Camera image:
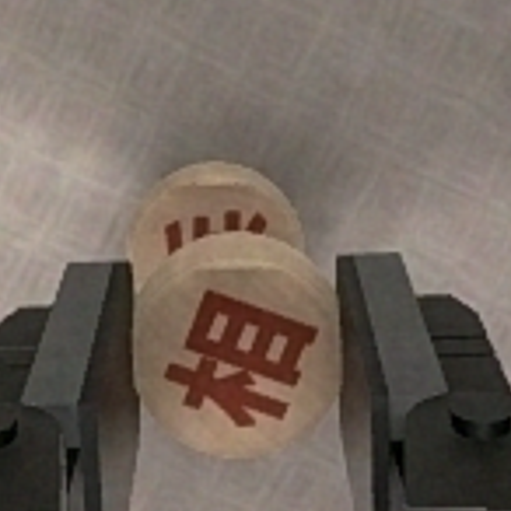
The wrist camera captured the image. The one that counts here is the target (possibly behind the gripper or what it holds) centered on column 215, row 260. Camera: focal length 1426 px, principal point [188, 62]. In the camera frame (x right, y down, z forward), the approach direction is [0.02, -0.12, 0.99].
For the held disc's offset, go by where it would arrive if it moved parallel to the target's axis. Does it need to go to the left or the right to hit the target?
left
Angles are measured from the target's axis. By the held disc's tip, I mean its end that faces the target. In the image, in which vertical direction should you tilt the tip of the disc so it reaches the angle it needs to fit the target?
Down
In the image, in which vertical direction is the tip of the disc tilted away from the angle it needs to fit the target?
Up
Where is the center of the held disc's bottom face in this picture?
[237, 324]
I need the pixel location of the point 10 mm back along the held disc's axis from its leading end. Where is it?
[237, 360]
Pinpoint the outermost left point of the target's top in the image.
[129, 260]
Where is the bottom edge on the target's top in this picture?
[215, 344]
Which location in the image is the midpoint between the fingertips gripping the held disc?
[236, 365]
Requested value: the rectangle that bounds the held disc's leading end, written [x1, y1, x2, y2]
[135, 227, 339, 418]
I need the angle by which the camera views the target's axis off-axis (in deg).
15°
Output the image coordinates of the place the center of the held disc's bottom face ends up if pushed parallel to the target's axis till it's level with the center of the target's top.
[233, 260]
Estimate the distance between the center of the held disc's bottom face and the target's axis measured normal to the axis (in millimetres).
2.4 mm
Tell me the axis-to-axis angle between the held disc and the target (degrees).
6°
